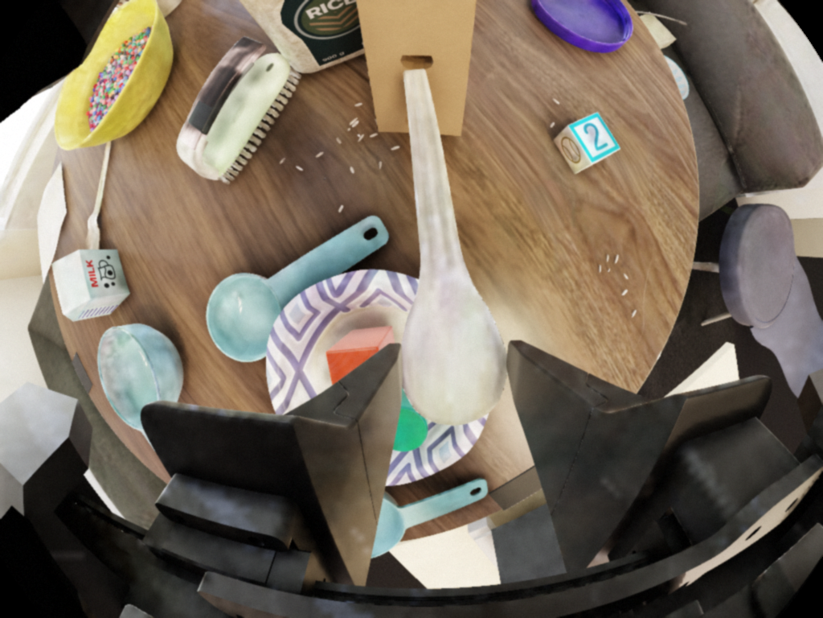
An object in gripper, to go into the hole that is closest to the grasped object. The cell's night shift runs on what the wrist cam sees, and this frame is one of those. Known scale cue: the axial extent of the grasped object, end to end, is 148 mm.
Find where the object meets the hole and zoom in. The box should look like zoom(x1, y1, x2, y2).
zoom(350, 20, 460, 130)
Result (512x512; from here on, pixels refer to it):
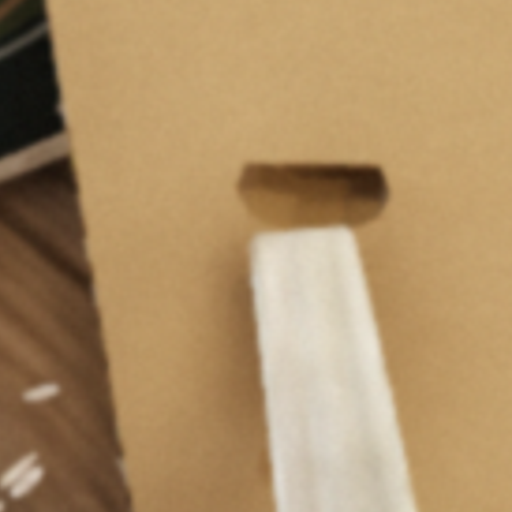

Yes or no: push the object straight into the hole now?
No. Tilt the object's back end 13 degrees left and 9 degrees closer to the camera, pivoting on its leading end. Then slide it straight in.
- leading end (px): (301, 240)
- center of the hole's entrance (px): (313, 198)
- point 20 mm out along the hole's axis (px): (293, 308)
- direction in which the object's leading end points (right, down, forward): [-0.11, -0.99, 0.08]
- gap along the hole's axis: 8 mm
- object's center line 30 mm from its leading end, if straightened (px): (268, 429)
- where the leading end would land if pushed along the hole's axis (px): (309, 200)
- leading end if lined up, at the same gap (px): (306, 239)
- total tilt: 16 degrees
